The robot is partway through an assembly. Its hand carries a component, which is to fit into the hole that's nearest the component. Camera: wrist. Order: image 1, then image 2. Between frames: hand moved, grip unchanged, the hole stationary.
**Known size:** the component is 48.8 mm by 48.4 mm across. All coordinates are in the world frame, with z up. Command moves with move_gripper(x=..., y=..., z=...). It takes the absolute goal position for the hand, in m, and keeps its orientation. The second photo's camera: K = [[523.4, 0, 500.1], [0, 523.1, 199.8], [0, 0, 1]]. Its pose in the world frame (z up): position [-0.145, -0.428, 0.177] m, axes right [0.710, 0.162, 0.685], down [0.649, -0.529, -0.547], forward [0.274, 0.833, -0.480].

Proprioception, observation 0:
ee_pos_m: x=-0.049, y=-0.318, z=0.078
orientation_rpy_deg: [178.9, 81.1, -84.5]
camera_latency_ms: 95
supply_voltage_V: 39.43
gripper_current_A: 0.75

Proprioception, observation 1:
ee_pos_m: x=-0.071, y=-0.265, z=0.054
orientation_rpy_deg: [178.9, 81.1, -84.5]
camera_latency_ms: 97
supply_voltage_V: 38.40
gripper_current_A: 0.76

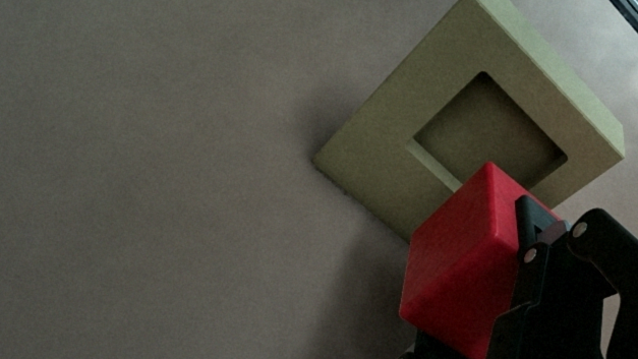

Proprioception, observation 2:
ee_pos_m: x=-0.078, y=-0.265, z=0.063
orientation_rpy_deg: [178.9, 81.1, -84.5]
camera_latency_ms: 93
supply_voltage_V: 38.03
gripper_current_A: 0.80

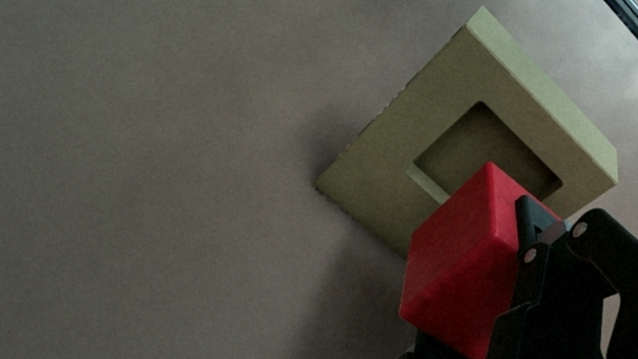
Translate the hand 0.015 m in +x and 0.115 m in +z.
move_gripper(x=-0.063, y=-0.265, z=0.178)
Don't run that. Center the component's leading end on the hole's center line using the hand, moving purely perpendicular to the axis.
move_gripper(x=-0.093, y=-0.265, z=0.068)
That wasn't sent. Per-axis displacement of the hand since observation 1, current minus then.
x=-0.007, y=0.000, z=0.009
